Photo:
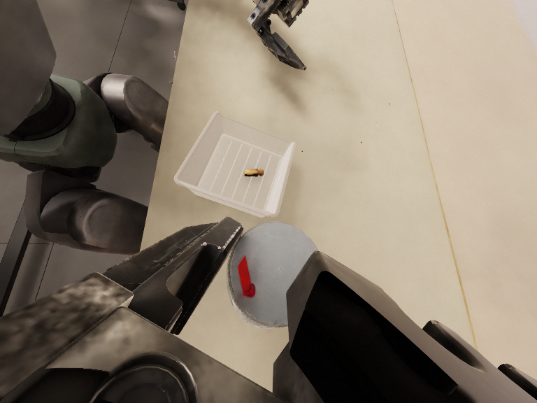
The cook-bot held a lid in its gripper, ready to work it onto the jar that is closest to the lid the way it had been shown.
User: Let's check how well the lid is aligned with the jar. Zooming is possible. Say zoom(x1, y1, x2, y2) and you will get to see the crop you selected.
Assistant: zoom(150, 170, 380, 400)
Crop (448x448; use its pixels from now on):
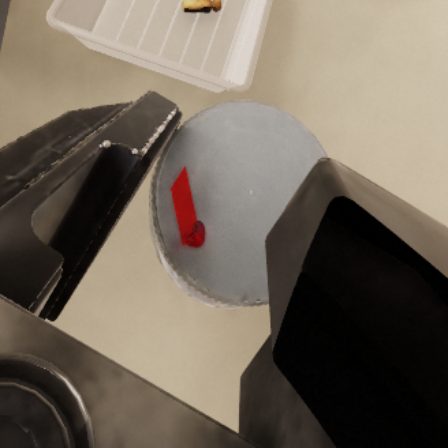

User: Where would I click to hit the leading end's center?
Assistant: (242, 194)

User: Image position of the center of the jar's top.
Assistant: (238, 222)

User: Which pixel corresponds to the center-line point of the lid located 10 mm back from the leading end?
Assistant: (253, 192)

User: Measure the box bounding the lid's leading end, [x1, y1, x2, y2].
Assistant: [149, 106, 326, 302]

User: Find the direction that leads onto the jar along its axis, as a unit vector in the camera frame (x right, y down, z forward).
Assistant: [-0.18, 0.26, 0.95]

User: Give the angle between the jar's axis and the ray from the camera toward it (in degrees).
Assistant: 14°

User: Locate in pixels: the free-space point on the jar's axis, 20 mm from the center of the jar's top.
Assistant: (255, 236)

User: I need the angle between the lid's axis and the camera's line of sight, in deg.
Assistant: 16°

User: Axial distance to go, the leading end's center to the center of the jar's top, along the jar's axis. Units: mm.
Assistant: Can't tell exactly when looking along the axis: probably 0 to 11 mm. A side view would settle it.

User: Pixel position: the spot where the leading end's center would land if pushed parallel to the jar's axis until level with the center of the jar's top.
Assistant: (239, 192)

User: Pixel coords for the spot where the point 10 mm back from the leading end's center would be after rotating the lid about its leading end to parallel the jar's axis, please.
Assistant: (251, 197)

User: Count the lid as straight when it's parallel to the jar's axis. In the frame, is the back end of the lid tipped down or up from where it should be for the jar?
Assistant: up

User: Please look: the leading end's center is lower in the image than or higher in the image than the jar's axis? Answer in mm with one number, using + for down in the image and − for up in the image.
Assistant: -7.9

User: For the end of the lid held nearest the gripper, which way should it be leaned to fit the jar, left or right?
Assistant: left

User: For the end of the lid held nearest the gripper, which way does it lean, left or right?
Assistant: right

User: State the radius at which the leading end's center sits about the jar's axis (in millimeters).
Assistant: 7.9 mm

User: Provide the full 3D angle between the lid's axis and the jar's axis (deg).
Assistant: 8°
